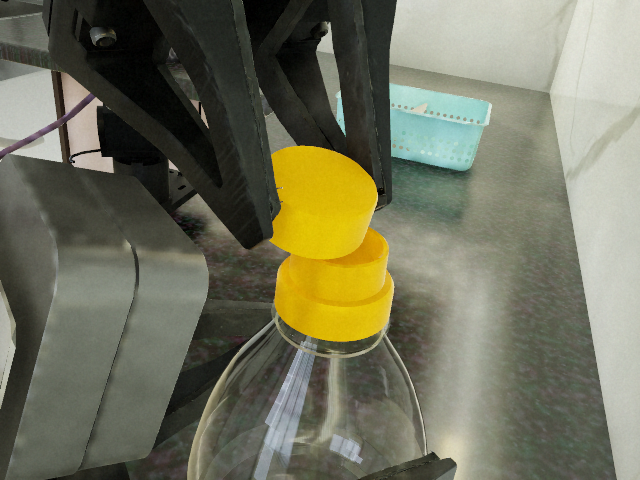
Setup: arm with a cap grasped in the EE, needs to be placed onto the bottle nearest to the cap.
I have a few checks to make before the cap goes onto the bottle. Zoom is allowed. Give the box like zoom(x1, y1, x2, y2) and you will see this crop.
zoom(140, 120, 450, 430)
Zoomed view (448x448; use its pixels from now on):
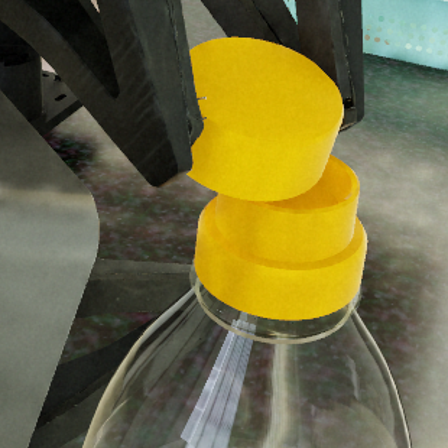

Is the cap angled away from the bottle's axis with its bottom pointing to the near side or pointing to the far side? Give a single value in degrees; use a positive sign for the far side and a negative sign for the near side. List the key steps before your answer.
Bottom at (244, 142)
10 mm back along its center line: (258, 97)
If it were straight, that would be at (250, 90)
The difference has a component of 4.9 px to the near side
At about 2.46 px/mm, that's 4.9 / 2.46 = 2.0 mm
Its back end leans asin(2.0 / 10) = 12° that way, so its bottom points to the far side
Answer: 12

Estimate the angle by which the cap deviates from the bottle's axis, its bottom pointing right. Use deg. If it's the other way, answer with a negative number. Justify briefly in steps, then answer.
Bottom at (244, 142)
10 mm back along its center line: (258, 97)
If it were straight, that would be at (250, 90)
The difference has a component of 8.8 px right
At about 5.99 px/mm, that's 8.8 / 5.99 = 1.5 mm
Its back end leans asin(1.5 / 10) = 9° that way, so its bottom points left
Answer: -9

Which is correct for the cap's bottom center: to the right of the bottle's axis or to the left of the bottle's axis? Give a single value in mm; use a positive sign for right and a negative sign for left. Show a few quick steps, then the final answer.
Bottom at (244, 142), bottle at (290, 174)
Gap along the axis ≈ 5.4 mm
Pushed straight on, it lands at (241, 169)
Its miss has a component of 49.2 px left
Scale that way ≈ 5.63 px/mm
Offset = 49.2 / 5.63 = 8.7 mm
Answer: -8.7
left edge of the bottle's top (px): (220, 165)
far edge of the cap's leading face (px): (255, 95)
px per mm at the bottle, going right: 5.6
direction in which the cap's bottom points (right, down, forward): [-0.24, 0.72, 0.65]
